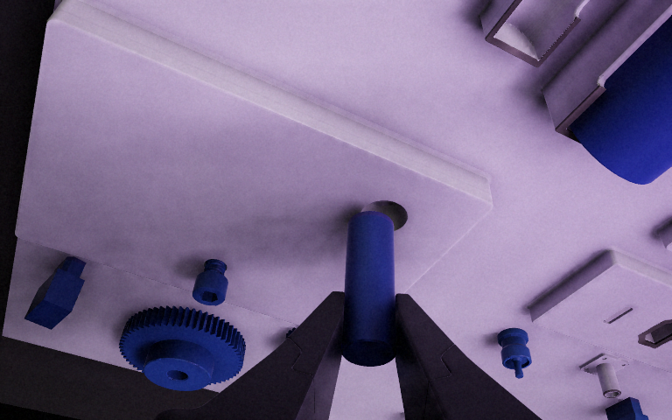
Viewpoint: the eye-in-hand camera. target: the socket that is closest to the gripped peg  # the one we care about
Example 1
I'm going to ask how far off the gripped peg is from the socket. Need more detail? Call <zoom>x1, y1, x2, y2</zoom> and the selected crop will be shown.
<zoom>270, 170, 500, 400</zoom>
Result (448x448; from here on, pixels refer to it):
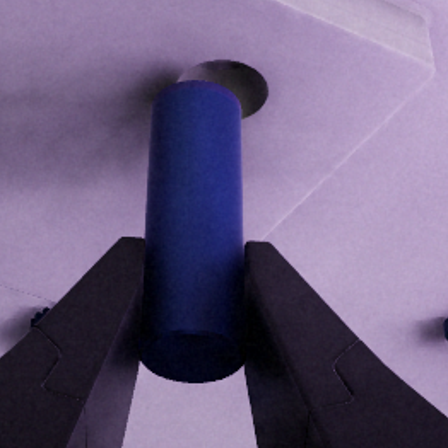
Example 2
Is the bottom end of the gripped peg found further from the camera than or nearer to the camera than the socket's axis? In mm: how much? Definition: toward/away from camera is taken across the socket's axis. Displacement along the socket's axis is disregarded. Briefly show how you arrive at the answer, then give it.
Leading end at (196, 108), socket at (221, 92)
Gap along the axis ≈ 6.6 mm
Pushed straight in, it lands at (196, 81)
Its miss has a component of 11.7 px nearer to the camera
Scale that way ≈ 3.73 px/mm
Offset = 11.7 / 3.73 = 3.1 mm
So: 3.1 mm nearer
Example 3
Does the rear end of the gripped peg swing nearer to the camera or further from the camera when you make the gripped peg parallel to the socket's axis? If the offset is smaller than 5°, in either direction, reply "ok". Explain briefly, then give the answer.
Leading end at (196, 108)
30 mm back along its center line: (193, 250)
If it were straight, that would be at (194, 247)
The difference has a component of 2.5 px further from the camera
At about 3.62 px/mm, that's 2.5 / 3.62 = 0.7 mm
Its rear end leans asin(0.7 / 30) = 1° that way, so its leading end points nearer to the camera
So: ok
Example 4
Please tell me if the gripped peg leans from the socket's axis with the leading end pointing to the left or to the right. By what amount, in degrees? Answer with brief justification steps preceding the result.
Leading end at (196, 108)
30 mm back along its center line: (193, 250)
If it were straight, that would be at (194, 247)
The difference has a component of 1.4 px to the left
At about 6.28 px/mm, that's 1.4 / 6.28 = 0.2 mm
Its rear end leans asin(0.2 / 30) = 0° that way
So: 0°
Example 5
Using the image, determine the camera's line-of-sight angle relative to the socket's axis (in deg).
47
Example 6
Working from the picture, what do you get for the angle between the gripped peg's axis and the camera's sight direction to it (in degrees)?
49
